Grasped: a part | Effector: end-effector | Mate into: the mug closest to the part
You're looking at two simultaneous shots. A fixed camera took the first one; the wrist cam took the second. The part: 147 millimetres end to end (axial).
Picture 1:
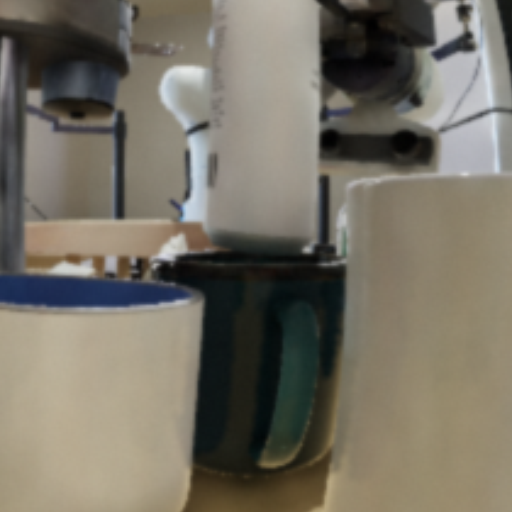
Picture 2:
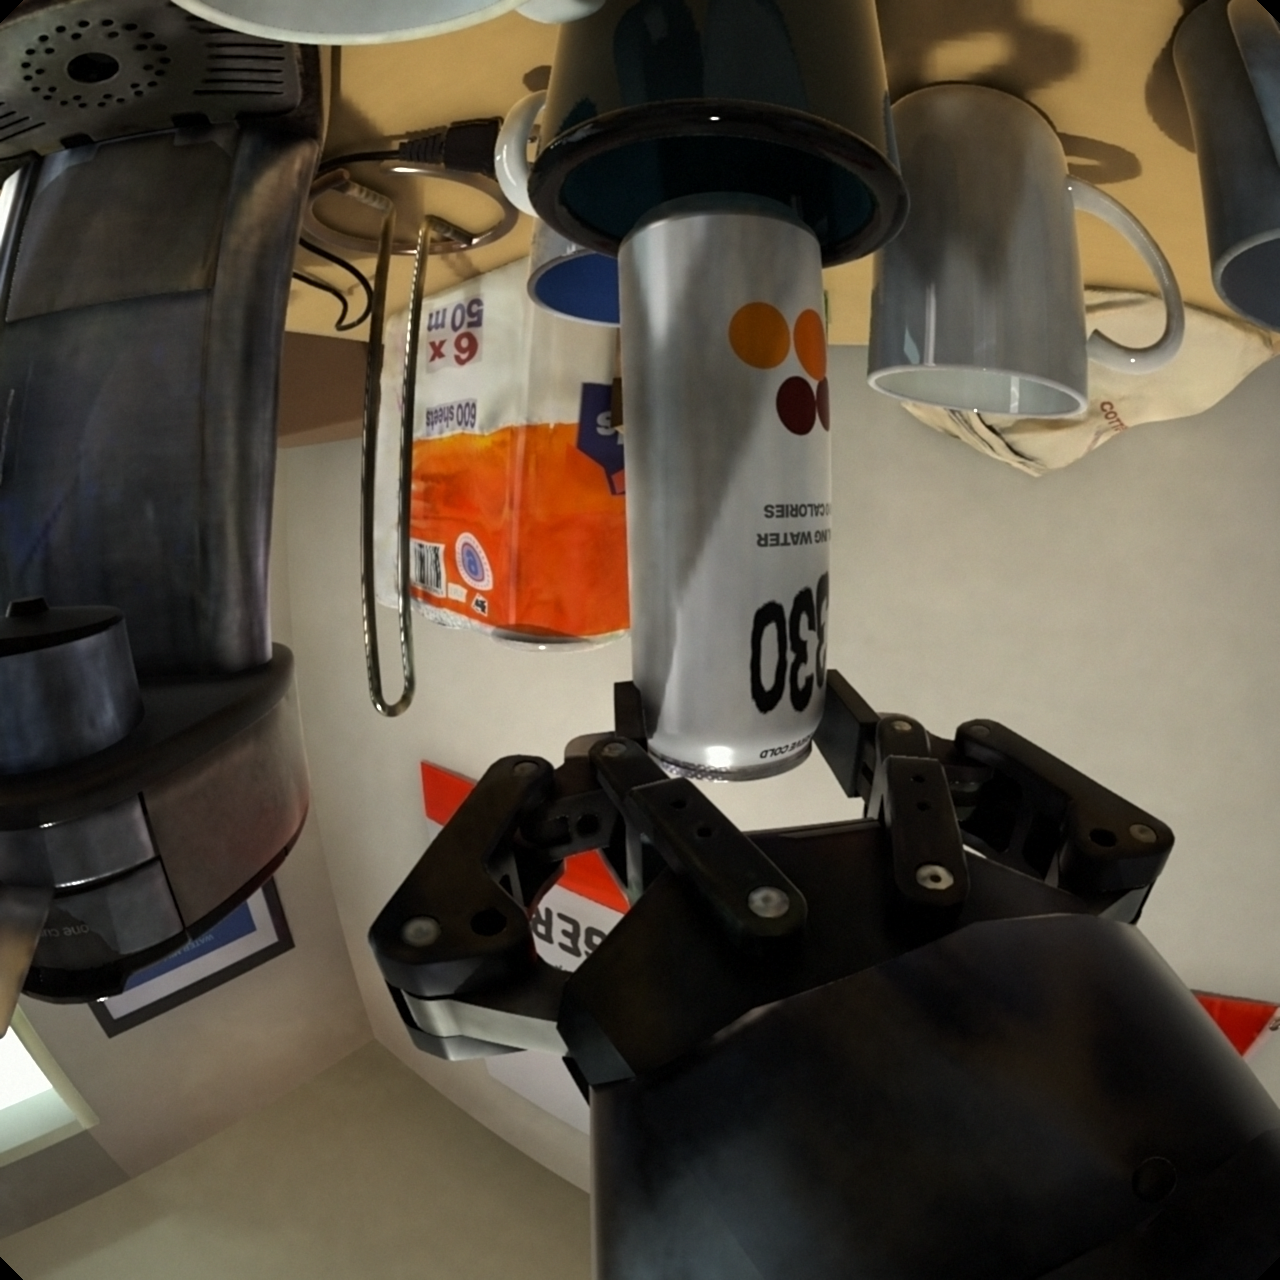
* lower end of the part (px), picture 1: [256, 248]
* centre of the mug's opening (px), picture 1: [254, 257]
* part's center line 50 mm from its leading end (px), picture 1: [265, 147]
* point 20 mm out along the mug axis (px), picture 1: [255, 217]
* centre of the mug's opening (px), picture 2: [715, 213]
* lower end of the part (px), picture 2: [717, 227]
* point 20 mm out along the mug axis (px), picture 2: [713, 276]
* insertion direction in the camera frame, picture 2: [0.05, -0.97, -0.24]
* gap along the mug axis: 4.6 mm
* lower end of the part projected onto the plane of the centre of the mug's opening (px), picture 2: [717, 213]
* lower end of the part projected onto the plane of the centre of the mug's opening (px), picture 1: [256, 257]

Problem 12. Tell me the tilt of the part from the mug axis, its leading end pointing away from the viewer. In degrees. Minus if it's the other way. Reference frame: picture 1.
+2

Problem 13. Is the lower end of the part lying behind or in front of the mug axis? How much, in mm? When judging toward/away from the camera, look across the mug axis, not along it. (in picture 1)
0.0 mm
